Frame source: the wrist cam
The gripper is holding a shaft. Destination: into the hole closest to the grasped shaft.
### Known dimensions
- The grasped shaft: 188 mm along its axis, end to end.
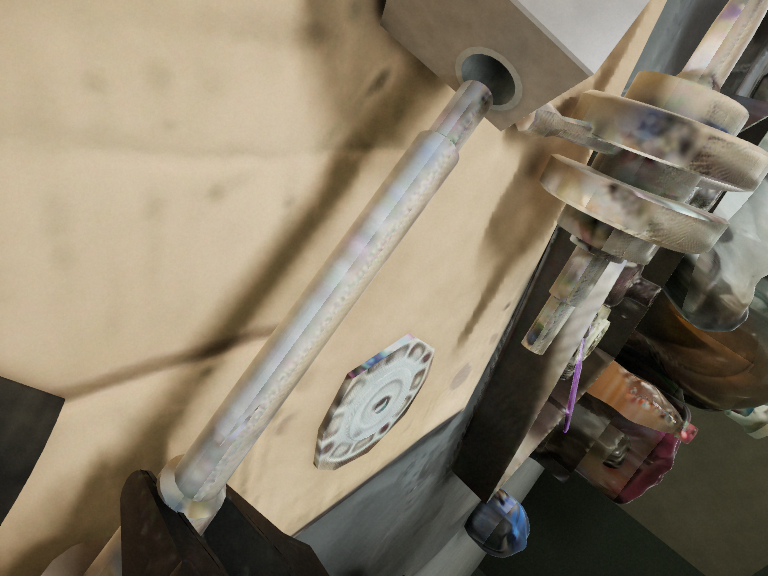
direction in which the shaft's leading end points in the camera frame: [0.58, -0.81, 0.02]
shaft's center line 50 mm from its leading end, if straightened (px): (354, 258)
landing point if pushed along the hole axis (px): (478, 93)
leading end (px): (476, 95)
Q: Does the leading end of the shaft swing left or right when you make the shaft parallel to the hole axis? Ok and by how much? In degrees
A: right, 1.0°
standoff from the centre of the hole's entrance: 0.8 mm
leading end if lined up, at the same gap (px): (485, 83)
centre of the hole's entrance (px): (487, 81)
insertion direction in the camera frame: [0.60, -0.80, 0.00]
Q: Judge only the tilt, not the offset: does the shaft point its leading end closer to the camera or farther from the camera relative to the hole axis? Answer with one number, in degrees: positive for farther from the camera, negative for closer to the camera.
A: 1.2
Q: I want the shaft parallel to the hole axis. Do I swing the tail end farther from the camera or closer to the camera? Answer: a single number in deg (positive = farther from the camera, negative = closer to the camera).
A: 1.2
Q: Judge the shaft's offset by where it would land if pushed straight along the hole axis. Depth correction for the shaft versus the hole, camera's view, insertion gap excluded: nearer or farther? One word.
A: nearer
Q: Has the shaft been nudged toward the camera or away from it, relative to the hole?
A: Away from it
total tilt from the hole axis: 1.6°
